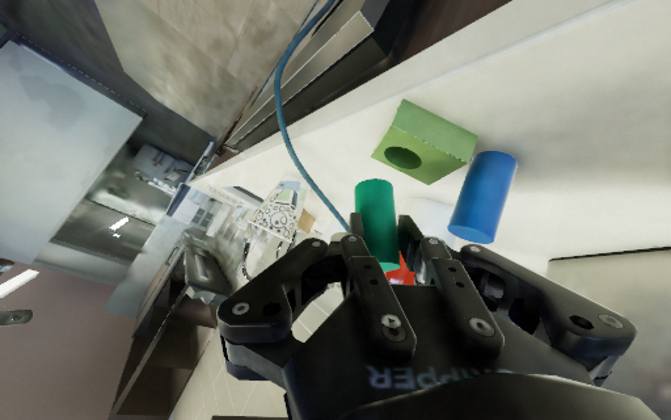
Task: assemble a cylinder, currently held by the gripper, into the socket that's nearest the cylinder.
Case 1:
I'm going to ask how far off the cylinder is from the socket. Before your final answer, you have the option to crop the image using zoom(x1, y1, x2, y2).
zoom(270, 100, 460, 290)
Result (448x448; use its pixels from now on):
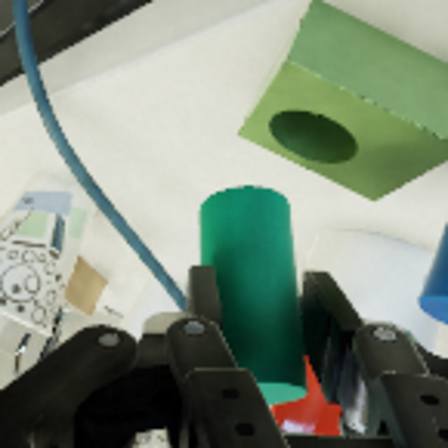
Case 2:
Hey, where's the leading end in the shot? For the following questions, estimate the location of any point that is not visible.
[243, 209]
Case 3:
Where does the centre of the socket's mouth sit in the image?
[312, 138]
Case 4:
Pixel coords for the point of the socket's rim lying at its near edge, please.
[323, 115]
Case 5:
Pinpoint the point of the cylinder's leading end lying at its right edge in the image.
[288, 211]
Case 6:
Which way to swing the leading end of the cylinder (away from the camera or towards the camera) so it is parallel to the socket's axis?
Towards
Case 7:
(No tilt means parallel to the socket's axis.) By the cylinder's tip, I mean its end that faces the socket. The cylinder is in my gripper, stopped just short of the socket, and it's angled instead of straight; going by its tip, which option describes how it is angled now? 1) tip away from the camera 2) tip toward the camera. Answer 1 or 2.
1
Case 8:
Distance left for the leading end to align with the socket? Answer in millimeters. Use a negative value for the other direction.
-10.9
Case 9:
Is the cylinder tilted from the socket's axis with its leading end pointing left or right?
Left
